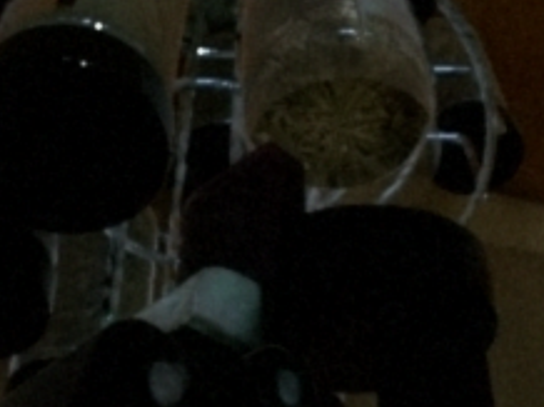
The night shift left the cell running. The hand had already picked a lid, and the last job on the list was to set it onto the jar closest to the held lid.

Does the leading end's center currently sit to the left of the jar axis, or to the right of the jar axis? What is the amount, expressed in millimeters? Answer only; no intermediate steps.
0.2 mm right
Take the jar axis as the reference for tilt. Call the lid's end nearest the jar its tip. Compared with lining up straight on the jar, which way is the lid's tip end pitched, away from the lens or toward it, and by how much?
Toward the lens, 11°
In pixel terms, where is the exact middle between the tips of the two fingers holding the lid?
(338, 244)
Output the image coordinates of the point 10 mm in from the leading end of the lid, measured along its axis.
(364, 331)
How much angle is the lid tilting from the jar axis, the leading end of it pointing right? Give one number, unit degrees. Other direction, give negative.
5
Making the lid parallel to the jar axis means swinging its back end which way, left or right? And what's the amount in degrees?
5 deg right
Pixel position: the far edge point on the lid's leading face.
(371, 337)
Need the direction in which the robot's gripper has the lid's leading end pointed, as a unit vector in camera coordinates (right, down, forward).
[-0.07, -0.87, 0.49]
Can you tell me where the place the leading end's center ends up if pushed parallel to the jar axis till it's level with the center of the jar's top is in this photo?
(340, 123)
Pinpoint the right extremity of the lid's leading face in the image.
(491, 270)
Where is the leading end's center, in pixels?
(361, 279)
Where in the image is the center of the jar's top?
(339, 124)
